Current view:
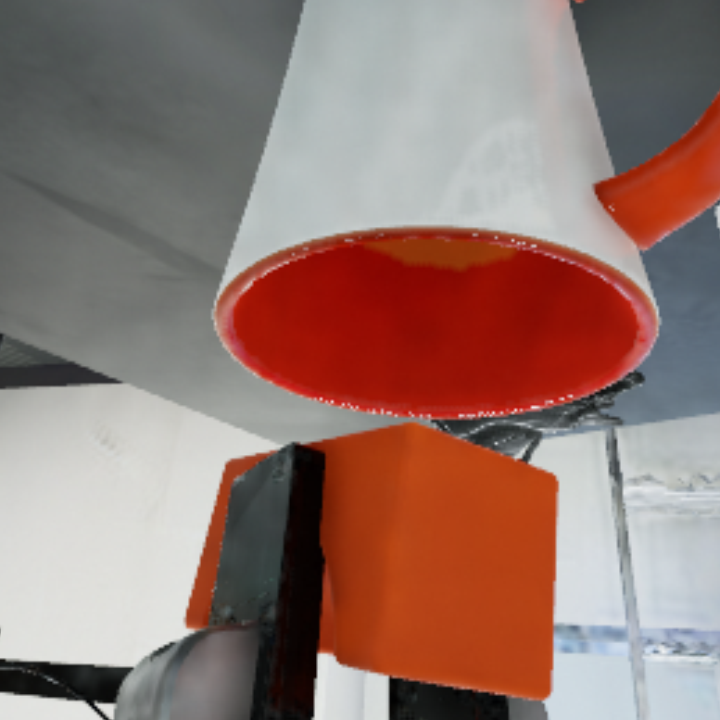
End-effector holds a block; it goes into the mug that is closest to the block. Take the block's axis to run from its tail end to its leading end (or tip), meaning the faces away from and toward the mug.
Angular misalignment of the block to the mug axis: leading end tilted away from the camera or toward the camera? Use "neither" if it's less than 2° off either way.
Toward
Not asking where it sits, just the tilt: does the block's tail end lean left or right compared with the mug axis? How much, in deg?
6° left
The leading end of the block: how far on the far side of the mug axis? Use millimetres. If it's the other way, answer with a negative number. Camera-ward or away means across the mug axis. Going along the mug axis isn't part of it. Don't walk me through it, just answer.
-10.2
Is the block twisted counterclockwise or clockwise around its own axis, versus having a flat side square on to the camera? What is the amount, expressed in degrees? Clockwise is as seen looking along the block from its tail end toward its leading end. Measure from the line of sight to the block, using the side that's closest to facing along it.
33° clockwise
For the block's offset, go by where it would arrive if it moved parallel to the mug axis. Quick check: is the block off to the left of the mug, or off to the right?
It's off to the left.
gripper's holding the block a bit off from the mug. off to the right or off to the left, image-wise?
to the left
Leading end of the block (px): (372, 464)
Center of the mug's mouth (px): (431, 349)
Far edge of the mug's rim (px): (424, 416)
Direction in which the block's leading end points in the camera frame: [0.16, -0.85, 0.51]
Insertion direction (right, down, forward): [0.05, -0.83, 0.56]
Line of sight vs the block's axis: 78°
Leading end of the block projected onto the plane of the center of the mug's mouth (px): (379, 325)
